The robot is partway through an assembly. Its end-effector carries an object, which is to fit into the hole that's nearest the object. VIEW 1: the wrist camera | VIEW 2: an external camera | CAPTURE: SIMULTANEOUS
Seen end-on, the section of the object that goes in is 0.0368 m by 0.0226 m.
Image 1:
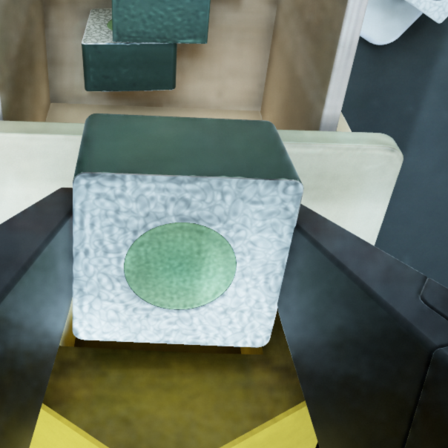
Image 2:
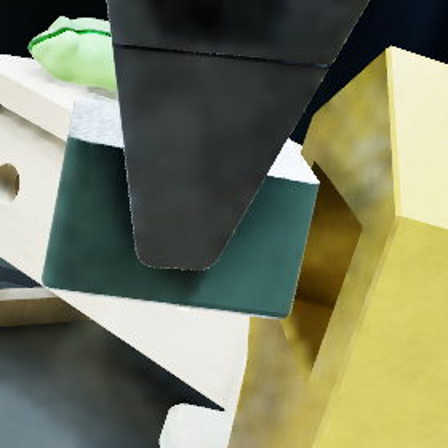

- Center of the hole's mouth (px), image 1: (160, 298)
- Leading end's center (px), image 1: (168, 303)
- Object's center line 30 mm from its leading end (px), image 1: (179, 177)
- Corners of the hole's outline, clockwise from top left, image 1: (75, 250), (247, 258), (263, 356), (57, 346)
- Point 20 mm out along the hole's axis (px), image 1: (164, 229)
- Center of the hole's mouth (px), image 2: (310, 262)
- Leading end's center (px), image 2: (291, 222)
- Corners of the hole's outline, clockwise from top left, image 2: (315, 158), (363, 226), (305, 387), (268, 291)
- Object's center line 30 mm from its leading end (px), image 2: (105, 192)
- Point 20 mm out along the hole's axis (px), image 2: (193, 231)
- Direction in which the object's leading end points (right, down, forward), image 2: [0.95, 0.18, 0.27]
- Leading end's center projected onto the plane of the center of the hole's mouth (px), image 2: (319, 230)
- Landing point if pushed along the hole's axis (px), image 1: (167, 319)
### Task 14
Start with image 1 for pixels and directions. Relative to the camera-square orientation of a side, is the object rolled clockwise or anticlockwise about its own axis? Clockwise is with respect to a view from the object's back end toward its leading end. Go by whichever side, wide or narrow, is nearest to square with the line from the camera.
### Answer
Anticlockwise
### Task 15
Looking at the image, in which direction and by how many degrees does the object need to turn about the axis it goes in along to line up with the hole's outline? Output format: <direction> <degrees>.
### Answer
clockwise 2
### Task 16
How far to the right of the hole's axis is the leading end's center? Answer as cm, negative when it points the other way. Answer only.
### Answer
0.2
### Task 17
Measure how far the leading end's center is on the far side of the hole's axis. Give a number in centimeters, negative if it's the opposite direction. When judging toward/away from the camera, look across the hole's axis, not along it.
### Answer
-0.5
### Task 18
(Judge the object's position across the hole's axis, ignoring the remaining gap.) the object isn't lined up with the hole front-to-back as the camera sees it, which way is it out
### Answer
forward, toward the camera
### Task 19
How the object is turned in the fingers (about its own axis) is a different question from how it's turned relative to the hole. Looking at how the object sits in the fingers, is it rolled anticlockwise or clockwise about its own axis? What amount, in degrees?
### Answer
Anticlockwise, 1 deg
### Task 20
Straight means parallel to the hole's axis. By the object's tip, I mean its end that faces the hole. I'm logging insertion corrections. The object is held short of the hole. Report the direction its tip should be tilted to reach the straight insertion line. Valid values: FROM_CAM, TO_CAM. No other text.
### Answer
FROM_CAM
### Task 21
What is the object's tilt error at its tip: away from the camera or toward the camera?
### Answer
The tip is off by 7° toward the camera.
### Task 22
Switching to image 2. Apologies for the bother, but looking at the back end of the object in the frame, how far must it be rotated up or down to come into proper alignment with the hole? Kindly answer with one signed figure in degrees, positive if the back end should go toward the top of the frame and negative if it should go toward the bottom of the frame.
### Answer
+6°
